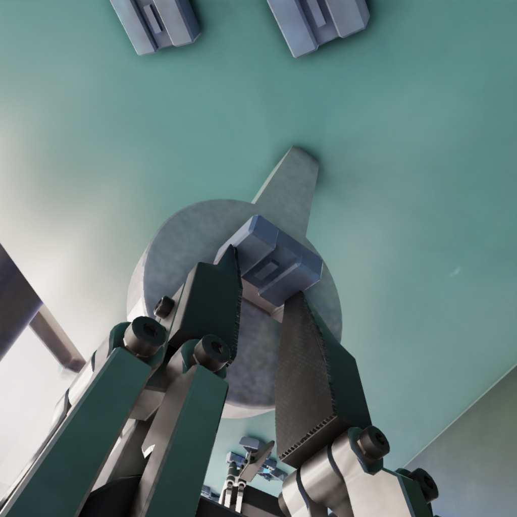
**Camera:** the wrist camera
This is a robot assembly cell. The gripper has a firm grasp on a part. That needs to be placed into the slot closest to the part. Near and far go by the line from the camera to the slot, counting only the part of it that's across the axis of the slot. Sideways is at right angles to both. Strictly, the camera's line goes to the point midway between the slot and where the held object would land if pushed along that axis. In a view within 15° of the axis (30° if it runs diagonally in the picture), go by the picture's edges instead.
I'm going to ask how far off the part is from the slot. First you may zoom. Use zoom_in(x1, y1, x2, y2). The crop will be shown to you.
zoom_in(150, 200, 300, 350)
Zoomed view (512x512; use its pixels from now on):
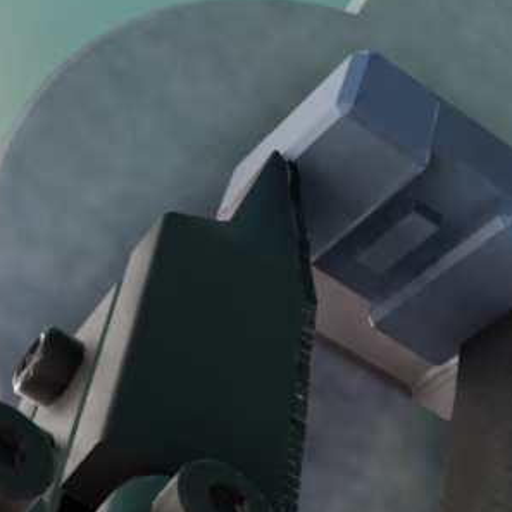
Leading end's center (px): [337, 269]
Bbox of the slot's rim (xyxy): [211, 207, 480, 425]
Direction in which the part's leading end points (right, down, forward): [-0.57, 0.48, 0.67]
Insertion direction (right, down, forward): [-0.46, 0.44, 0.77]
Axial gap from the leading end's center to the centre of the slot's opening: 3.0 mm
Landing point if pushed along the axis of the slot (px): [324, 280]
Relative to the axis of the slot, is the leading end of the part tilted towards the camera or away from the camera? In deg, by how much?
9 deg towards
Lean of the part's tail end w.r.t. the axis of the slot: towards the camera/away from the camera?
Away
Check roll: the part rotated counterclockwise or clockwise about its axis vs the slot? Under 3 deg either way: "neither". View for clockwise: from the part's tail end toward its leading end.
neither
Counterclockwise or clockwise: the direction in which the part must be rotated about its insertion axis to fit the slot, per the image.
clockwise
